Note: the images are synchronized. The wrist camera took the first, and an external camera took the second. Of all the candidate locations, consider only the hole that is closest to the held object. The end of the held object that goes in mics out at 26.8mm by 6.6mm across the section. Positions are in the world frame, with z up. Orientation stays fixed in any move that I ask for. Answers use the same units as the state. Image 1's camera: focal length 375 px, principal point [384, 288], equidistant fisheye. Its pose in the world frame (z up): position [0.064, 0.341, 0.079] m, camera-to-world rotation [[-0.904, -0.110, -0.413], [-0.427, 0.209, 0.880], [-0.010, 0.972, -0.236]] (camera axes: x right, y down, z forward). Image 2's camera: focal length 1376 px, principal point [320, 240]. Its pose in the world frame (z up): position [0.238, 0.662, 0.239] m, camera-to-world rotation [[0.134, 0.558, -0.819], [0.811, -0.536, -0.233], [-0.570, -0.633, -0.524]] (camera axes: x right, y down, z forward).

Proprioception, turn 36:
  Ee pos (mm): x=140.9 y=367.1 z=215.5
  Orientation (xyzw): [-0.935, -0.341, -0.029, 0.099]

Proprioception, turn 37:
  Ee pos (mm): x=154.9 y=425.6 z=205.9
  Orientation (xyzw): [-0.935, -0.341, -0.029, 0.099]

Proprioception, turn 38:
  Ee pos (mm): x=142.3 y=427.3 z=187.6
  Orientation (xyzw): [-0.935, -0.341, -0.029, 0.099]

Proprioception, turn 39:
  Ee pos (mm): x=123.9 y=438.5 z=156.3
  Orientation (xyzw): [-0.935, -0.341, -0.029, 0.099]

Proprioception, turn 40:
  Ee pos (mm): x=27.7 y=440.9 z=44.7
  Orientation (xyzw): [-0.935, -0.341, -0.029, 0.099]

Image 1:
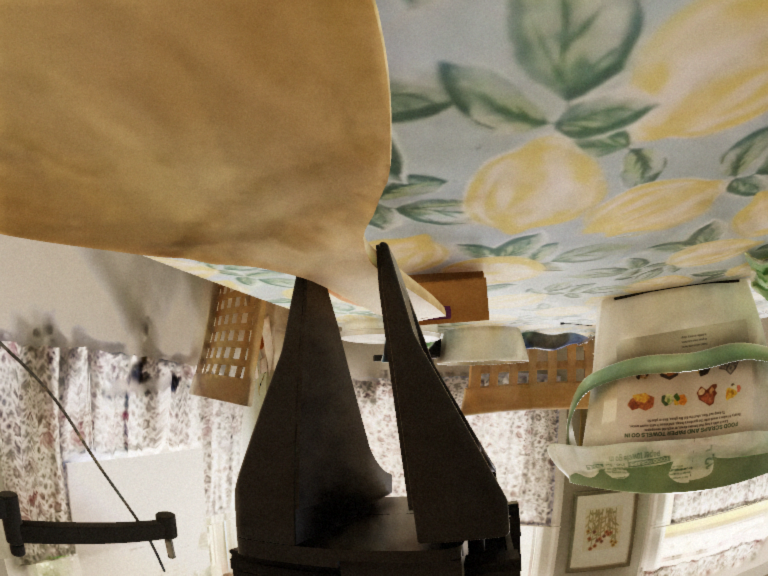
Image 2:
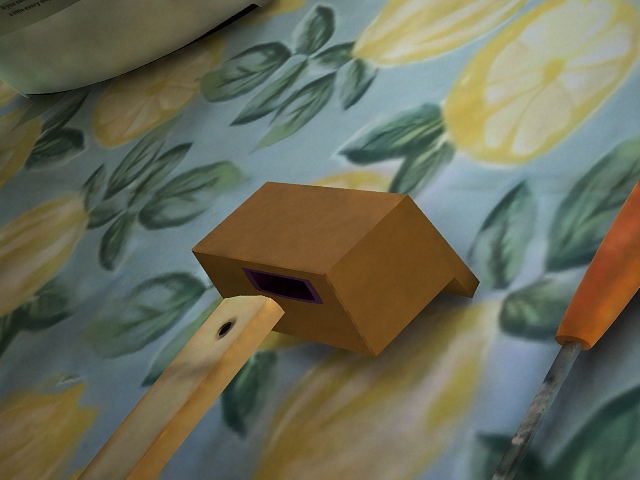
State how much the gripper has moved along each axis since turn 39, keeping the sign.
x=-96.2 y=2.4 z=-111.6
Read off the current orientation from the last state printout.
[-0.935, -0.341, -0.029, 0.099]
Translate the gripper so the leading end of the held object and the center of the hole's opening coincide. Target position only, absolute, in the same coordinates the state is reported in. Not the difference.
x=24.4 y=447.9 z=42.3
